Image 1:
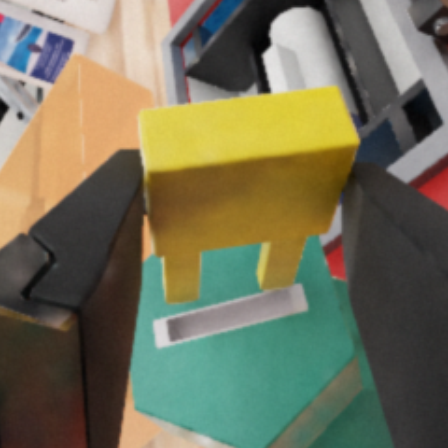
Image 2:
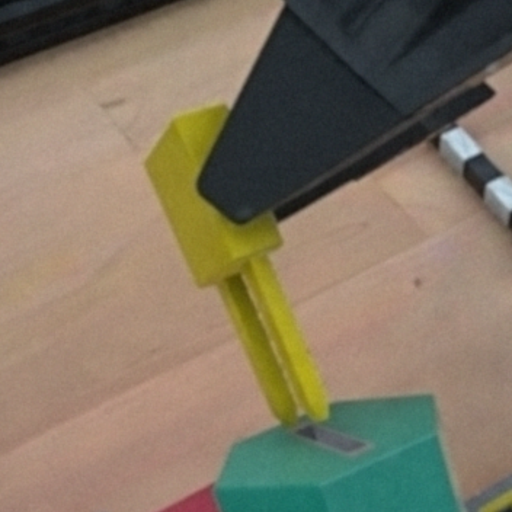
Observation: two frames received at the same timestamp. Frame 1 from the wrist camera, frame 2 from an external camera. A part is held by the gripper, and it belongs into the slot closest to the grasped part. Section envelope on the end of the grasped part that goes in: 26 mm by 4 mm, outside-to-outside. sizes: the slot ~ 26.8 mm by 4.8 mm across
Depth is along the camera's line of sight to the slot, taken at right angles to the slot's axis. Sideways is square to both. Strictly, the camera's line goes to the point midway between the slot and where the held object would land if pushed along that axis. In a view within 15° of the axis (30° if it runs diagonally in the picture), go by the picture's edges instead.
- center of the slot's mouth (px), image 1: (229, 315)
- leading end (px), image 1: (227, 292)
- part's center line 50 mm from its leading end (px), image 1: (242, 165)
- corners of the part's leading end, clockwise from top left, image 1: (168, 295), (284, 278), (286, 290), (169, 307)
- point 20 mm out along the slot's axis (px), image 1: (208, 282)
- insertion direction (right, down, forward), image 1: [0.26, 0.59, 0.77]
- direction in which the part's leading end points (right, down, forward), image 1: [0.02, 0.65, 0.76]
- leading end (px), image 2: (306, 423)
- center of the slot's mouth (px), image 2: (328, 438)
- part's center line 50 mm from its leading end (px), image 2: (204, 186)
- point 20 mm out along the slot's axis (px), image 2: (298, 345)
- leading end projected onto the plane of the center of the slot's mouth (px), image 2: (312, 442)
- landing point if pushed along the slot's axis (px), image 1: (231, 299)

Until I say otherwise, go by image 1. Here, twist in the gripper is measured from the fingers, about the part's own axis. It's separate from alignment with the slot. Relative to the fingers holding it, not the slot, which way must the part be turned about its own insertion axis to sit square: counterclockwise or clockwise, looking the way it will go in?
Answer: Clockwise

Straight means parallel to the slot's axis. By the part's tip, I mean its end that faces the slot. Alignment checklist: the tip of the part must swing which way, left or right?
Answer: right

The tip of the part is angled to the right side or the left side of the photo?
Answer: It is angled to the left side.

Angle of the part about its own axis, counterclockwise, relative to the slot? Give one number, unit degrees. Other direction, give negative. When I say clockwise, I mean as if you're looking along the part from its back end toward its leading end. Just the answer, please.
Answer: -1

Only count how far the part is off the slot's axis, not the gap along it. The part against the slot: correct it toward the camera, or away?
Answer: toward the camera
